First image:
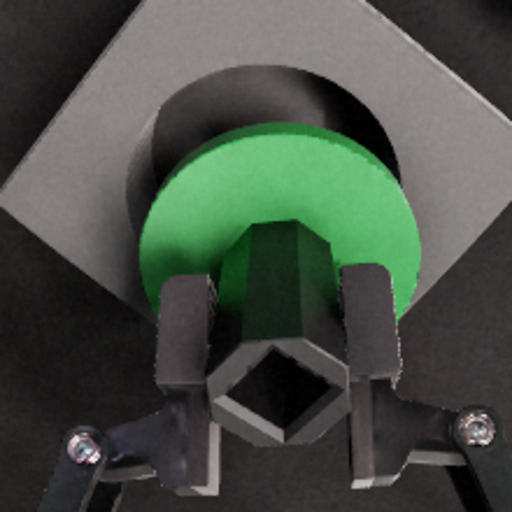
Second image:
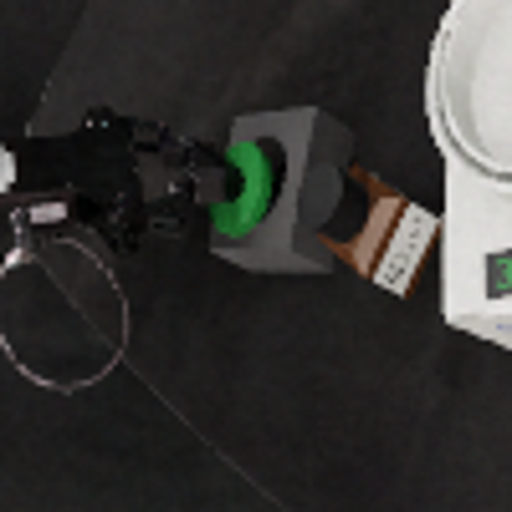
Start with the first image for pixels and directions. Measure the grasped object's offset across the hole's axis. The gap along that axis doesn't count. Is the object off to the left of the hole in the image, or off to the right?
It's off to the right.

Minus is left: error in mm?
4 mm

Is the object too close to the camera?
No.

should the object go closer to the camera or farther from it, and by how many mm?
closer to the camera, 9 mm
